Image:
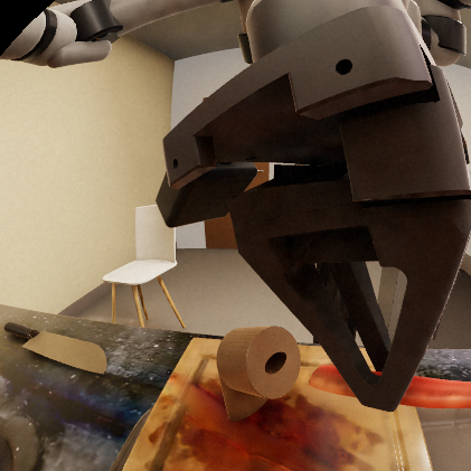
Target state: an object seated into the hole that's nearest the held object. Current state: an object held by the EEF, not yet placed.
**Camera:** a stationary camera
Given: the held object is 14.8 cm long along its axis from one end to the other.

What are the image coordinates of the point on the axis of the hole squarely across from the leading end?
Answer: (313, 366)

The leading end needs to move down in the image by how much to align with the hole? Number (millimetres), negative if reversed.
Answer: -4

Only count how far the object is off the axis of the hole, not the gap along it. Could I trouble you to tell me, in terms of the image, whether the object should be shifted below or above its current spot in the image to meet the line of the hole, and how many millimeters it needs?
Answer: Above, 4 mm

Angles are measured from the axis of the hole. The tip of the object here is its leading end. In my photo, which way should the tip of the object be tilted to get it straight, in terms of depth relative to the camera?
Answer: Away from the camera

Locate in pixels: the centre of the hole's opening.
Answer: (276, 362)

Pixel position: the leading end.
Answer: (315, 375)

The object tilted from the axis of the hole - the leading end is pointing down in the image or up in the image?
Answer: up

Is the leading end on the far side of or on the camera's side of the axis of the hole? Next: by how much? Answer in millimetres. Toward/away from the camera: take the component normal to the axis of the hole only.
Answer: far side, 3 mm

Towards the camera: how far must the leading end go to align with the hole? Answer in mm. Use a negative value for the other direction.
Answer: 3

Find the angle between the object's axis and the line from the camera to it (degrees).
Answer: 53°

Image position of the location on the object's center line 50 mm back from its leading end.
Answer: (418, 391)

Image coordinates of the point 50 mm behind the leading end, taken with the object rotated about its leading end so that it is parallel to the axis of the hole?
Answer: (417, 383)

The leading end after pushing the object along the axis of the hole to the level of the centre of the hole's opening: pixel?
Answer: (278, 371)
